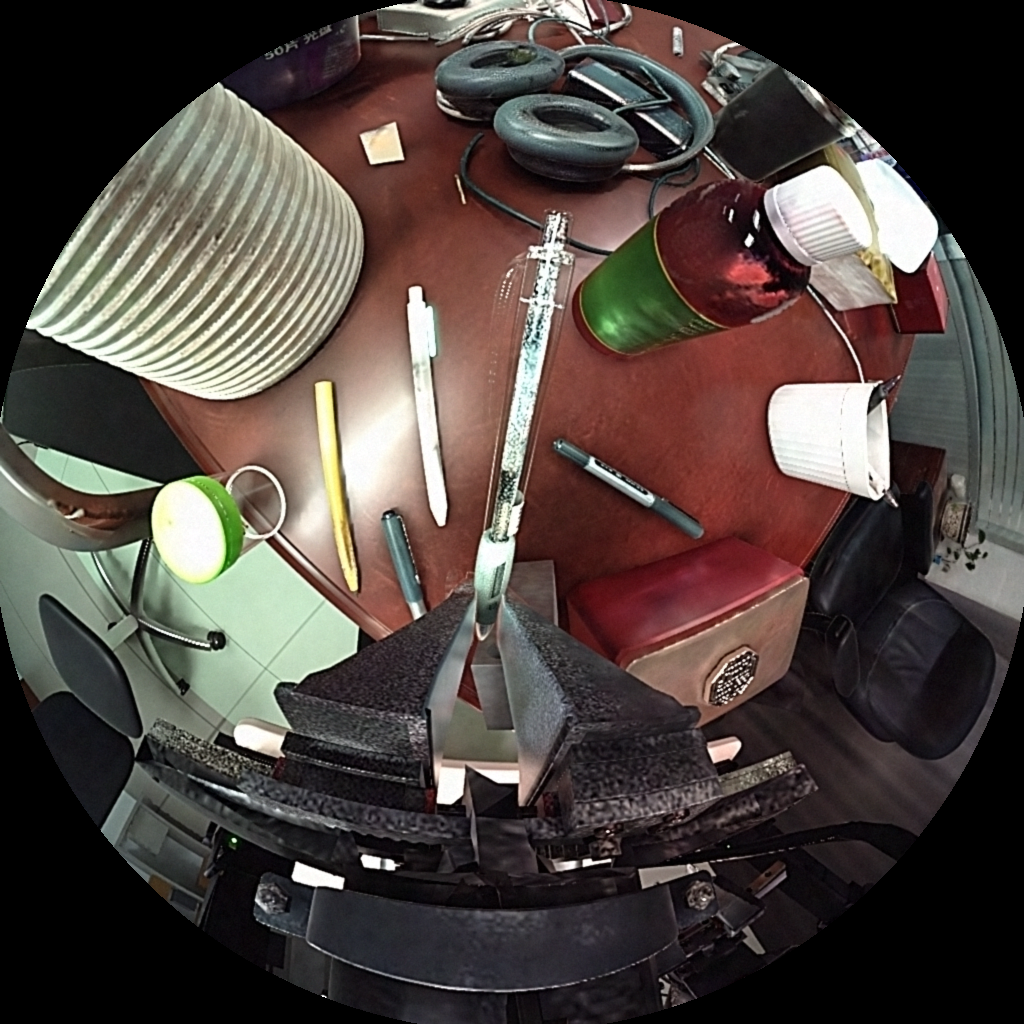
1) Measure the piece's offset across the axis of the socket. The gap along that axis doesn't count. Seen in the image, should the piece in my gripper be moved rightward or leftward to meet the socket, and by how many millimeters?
Rightward, 7.2 mm
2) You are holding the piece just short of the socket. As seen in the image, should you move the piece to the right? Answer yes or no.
Yes
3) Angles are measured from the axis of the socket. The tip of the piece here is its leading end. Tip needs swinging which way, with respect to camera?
Toward the camera.
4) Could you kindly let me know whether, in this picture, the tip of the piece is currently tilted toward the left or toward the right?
The tip is tilted toward the left.
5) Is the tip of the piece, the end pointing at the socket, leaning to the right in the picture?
No
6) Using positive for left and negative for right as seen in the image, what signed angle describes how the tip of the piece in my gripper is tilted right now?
12°
